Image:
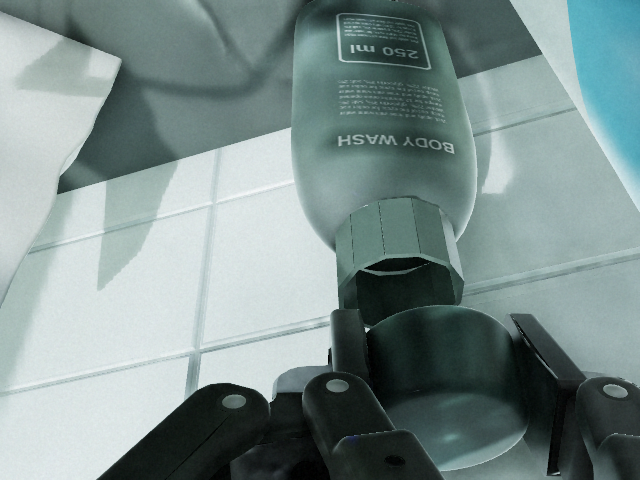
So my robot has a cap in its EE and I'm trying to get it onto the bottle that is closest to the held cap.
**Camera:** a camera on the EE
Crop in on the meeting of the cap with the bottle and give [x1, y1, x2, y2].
[240, 150, 570, 480]
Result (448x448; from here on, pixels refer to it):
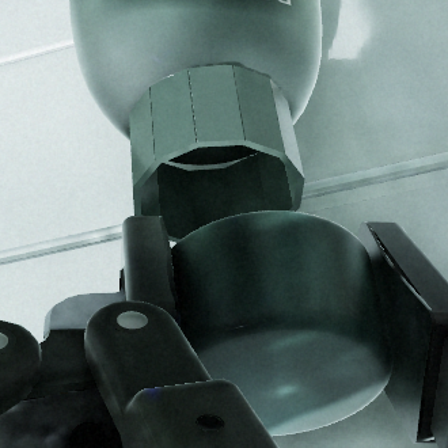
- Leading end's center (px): (261, 270)
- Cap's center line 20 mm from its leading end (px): (277, 367)
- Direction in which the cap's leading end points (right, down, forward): [0.00, -0.68, 0.74]
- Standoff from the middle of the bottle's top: 15.6 mm
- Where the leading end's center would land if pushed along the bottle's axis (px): (249, 202)
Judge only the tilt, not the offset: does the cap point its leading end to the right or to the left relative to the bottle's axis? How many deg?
Right, 1°
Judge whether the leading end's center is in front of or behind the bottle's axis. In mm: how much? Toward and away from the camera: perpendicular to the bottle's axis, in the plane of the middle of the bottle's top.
Behind, 2.9 mm
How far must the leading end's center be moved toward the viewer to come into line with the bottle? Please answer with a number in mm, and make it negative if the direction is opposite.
2.9
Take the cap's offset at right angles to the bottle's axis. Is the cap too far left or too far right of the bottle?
right
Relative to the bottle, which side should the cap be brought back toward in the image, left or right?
Left
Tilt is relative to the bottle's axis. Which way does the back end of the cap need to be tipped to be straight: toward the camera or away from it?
The back end needs to be tipped away from the camera.
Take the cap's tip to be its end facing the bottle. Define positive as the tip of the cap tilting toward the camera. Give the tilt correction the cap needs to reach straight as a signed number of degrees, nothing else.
4
